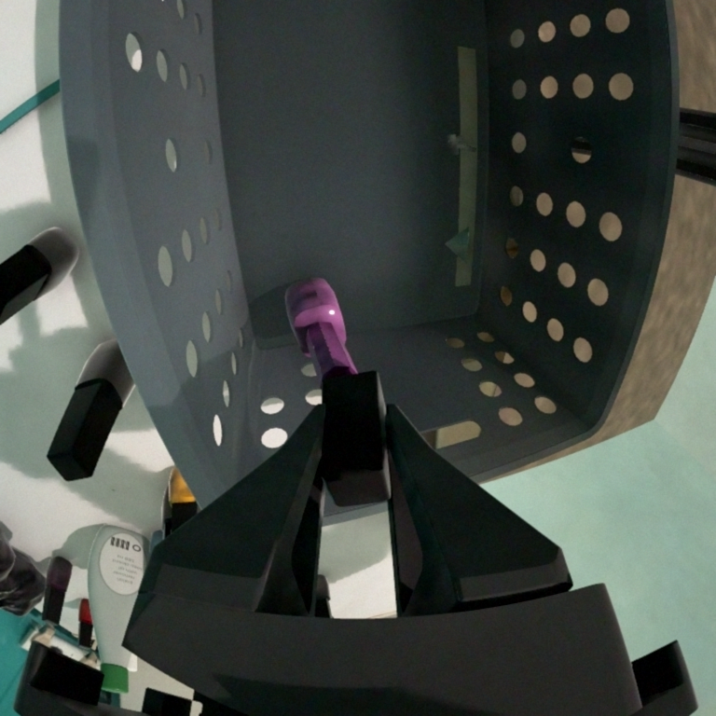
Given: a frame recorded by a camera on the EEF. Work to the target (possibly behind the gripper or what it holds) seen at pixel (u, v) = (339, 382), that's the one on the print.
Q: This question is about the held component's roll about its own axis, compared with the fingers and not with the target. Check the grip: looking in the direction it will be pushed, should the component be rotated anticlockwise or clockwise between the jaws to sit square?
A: It should be rotated clockwise between the jaws.
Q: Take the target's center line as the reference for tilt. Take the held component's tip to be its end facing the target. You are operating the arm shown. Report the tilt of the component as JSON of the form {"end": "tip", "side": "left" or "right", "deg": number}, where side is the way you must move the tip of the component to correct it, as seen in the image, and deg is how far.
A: {"end": "tip", "side": "left", "deg": 14}
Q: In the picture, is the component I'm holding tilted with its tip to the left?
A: No
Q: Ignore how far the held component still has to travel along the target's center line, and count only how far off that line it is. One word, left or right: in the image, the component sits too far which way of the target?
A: right
